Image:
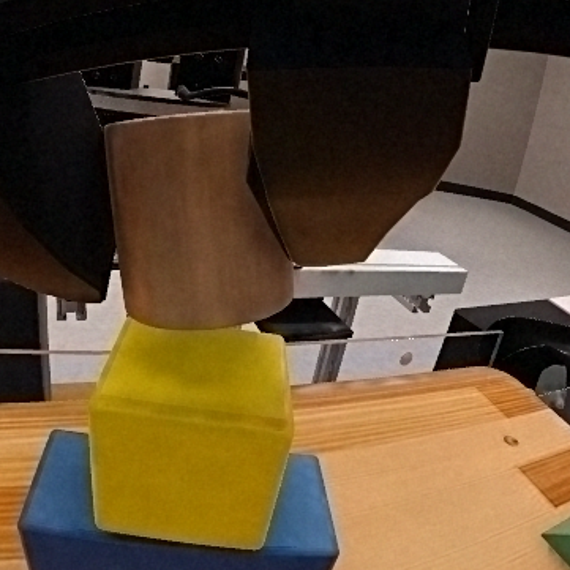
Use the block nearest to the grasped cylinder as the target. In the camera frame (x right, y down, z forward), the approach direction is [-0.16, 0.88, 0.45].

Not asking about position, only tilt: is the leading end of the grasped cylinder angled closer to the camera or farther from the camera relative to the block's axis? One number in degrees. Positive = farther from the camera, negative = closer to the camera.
-6

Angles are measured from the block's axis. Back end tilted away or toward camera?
away

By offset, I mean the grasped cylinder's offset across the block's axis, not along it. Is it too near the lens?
No

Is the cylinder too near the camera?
No
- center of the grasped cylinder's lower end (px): (209, 298)
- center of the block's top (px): (199, 361)
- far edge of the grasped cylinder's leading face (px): (214, 274)
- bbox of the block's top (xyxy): [85, 310, 297, 429]
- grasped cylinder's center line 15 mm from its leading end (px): (201, 209)
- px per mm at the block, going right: 6.2
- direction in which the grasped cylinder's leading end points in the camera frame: [0.05, 0.93, 0.37]
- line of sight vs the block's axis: 57 degrees
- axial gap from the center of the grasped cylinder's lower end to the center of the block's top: 8.1 mm
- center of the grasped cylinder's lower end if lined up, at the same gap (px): (205, 318)
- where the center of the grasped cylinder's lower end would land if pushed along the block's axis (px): (204, 340)
